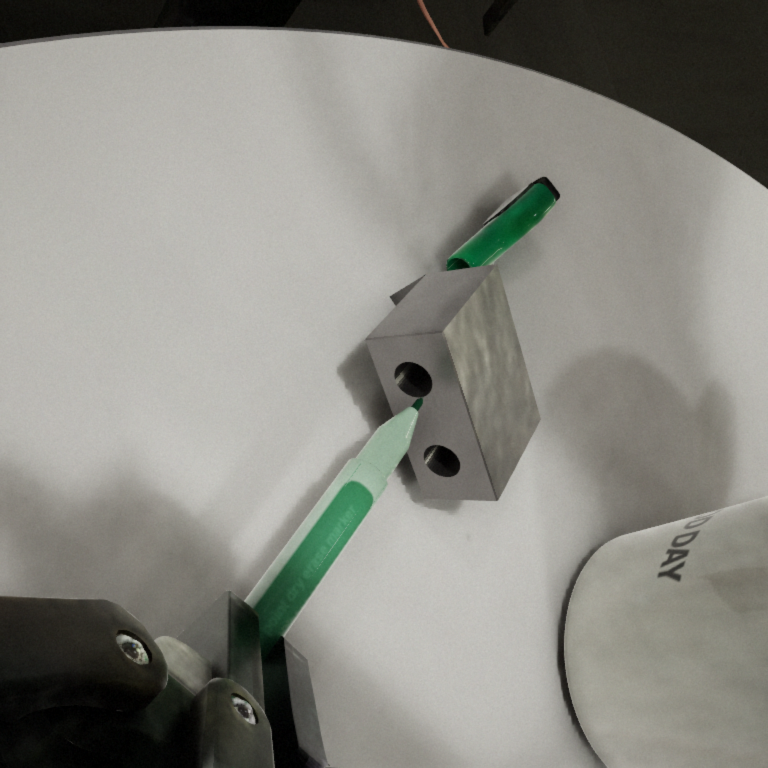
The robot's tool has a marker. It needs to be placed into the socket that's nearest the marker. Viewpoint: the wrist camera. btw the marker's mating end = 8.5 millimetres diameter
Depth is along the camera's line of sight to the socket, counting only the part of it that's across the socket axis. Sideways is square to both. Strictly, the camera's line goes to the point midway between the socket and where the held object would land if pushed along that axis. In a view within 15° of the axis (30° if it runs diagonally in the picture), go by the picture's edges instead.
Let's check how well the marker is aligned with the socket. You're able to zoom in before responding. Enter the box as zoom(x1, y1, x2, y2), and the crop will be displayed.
zoom(310, 310, 510, 510)
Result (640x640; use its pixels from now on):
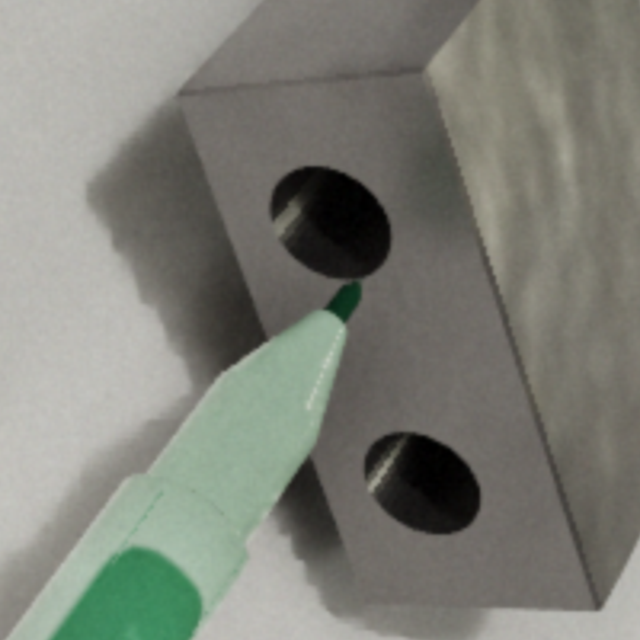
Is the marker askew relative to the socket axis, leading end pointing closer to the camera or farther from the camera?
closer
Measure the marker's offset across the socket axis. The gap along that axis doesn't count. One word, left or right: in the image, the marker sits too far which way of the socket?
right
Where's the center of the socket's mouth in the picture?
[330, 223]
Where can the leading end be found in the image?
[363, 276]
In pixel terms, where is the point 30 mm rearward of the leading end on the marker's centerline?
[145, 580]
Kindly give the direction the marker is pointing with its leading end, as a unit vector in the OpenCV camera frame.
[0.52, -0.68, 0.53]
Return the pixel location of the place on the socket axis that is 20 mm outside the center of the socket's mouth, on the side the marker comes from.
[212, 372]
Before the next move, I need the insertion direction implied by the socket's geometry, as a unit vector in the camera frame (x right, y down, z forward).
[0.44, -0.52, 0.73]
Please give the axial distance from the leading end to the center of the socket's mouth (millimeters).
4.4 mm
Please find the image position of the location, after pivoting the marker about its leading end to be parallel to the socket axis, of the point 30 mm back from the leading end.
[178, 522]
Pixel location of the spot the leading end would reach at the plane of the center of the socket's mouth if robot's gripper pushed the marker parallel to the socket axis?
[386, 244]
